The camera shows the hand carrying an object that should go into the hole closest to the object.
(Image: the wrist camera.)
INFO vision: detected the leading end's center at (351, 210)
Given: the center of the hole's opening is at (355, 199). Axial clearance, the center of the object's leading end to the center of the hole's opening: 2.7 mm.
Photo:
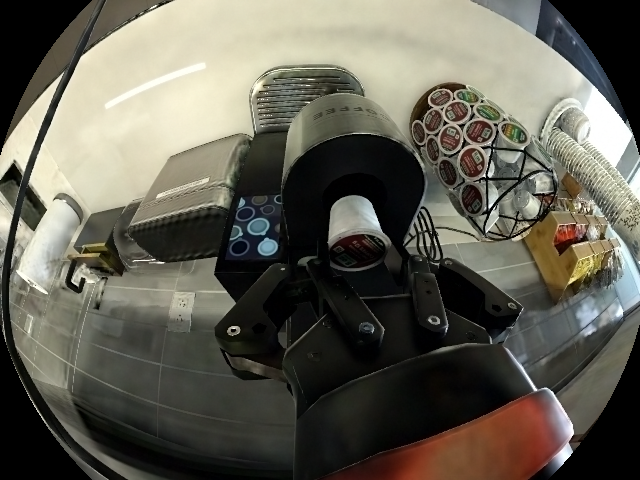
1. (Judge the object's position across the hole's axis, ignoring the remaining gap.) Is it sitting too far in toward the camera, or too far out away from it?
Too far out away from it

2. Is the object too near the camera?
No

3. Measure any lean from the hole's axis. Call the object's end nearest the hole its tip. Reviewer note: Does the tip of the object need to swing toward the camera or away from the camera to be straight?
The tip needs to swing 4° toward the camera.

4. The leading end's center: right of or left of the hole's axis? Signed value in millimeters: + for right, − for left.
-4.8

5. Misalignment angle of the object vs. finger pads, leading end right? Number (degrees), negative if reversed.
1

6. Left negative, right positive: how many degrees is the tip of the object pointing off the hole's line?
2°

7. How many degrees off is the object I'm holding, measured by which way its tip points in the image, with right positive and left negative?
2°
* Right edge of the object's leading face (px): (372, 206)
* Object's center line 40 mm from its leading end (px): (356, 247)
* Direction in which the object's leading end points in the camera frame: [0.00, -0.77, 0.64]
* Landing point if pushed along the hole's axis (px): (351, 208)
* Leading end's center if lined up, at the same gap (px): (355, 201)
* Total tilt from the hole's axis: 4 degrees
